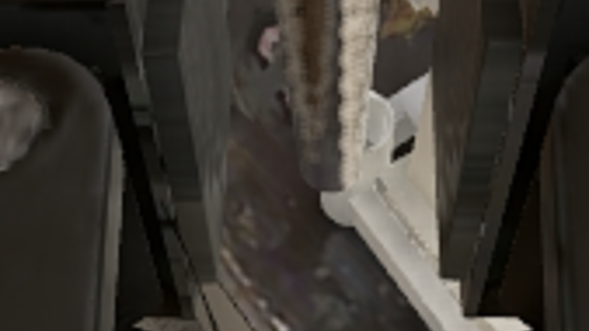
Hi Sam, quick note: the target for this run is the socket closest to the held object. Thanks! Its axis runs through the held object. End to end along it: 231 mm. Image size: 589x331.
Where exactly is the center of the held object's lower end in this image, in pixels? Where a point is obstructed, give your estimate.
(330, 162)
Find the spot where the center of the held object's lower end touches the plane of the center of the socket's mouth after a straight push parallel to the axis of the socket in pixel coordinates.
(331, 182)
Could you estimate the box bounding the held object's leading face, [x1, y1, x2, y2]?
[299, 132, 362, 193]
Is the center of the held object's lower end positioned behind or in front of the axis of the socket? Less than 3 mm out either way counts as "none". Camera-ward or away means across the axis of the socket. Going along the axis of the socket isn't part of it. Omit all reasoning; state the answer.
in front
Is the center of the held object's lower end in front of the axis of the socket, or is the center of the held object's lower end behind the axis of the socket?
in front
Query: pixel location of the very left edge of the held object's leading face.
(299, 162)
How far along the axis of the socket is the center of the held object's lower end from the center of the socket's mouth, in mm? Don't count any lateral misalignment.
13.3 mm
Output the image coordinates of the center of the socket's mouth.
(355, 121)
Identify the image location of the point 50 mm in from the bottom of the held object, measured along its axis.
(329, 111)
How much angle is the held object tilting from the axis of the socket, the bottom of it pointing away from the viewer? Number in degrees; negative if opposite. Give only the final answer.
11
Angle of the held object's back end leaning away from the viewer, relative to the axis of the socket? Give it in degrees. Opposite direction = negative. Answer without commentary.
-11
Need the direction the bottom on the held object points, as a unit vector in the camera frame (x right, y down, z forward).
[0.11, 0.15, 0.98]
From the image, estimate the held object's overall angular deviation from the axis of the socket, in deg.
11°
